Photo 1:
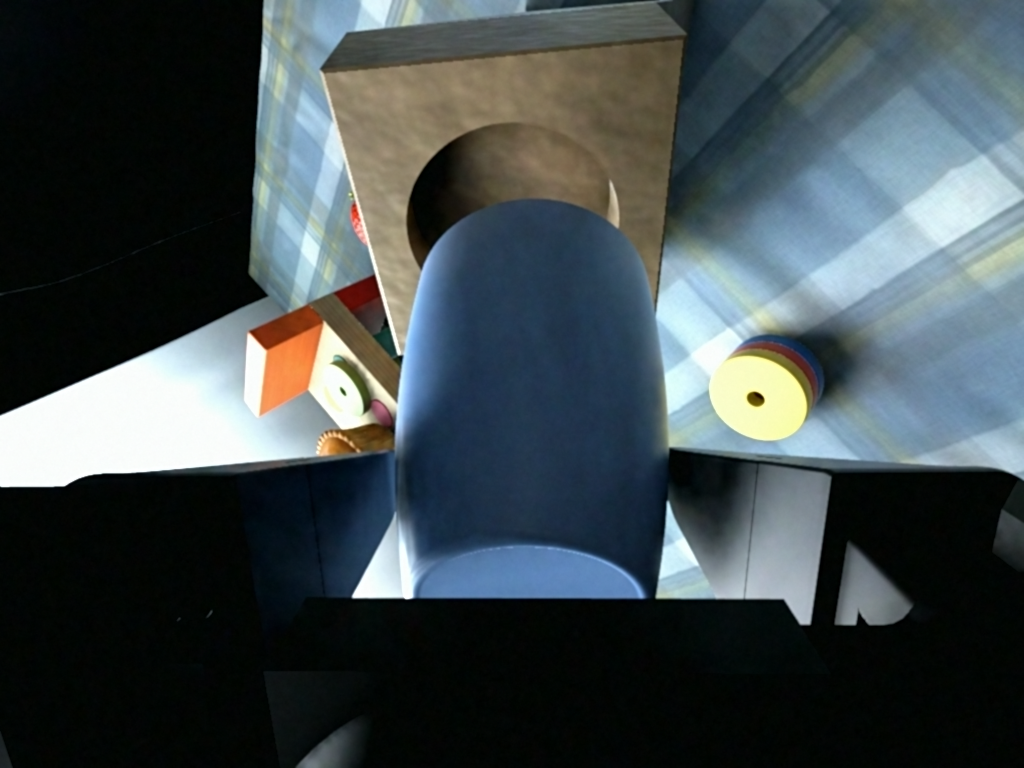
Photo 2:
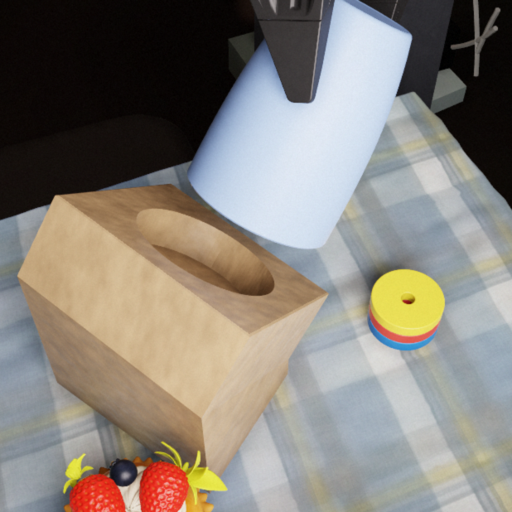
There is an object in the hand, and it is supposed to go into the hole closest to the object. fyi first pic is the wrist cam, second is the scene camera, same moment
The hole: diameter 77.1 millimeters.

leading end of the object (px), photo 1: [533, 304]
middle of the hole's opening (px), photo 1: [512, 231]
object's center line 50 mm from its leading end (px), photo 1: [531, 411]
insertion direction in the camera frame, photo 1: [-0.02, -0.68, 0.73]
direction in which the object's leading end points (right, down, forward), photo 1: [0.03, -0.69, 0.73]
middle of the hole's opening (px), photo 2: [207, 250]
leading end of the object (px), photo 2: [257, 205]
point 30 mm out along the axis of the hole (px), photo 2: [234, 200]
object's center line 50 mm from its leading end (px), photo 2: [305, 117]
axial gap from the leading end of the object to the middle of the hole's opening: 32.4 mm
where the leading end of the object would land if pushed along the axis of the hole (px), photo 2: [226, 260]
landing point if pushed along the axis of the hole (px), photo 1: [528, 254]
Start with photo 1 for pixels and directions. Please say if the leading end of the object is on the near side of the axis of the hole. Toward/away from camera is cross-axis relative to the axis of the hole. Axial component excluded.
no
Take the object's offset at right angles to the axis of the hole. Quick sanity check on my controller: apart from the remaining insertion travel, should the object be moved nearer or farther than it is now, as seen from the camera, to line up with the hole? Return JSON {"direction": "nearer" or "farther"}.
{"direction": "nearer"}
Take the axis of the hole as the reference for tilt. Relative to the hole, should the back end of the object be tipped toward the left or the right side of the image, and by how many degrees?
Toward the right side, 3 degrees
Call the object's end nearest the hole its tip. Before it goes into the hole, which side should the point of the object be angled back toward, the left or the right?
It should be angled back toward the left.
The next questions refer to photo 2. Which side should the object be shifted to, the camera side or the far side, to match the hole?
The camera side, 1.9 mm.
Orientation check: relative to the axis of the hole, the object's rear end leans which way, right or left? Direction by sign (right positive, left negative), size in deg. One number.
-1
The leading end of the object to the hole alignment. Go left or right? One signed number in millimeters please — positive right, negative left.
-11.0
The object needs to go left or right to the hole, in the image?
Left
